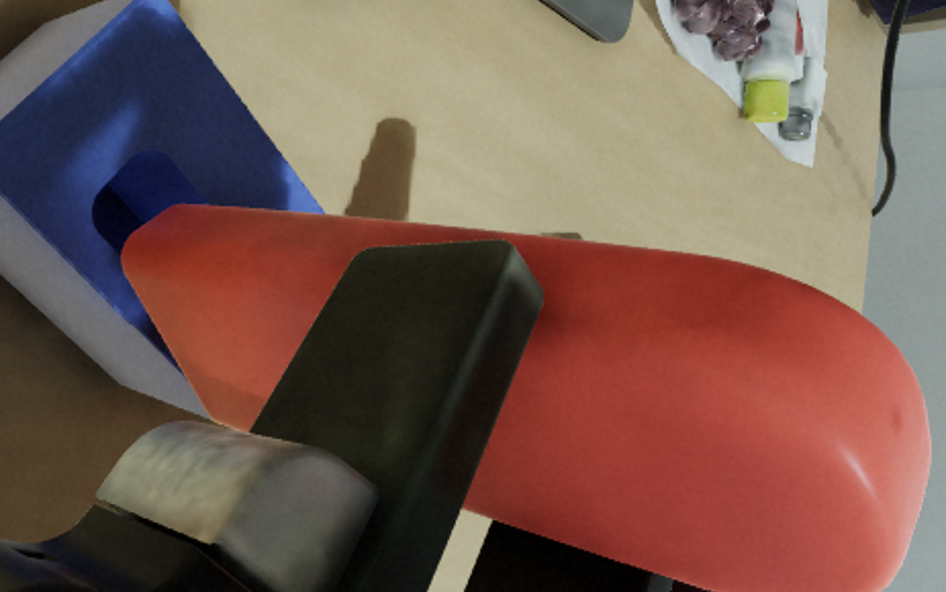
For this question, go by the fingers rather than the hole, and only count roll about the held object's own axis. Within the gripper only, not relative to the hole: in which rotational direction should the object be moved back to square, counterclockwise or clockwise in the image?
Counterclockwise
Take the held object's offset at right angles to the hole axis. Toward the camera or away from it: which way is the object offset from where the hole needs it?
Toward
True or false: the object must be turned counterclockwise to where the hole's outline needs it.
True
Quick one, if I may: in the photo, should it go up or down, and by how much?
Up, 11 mm
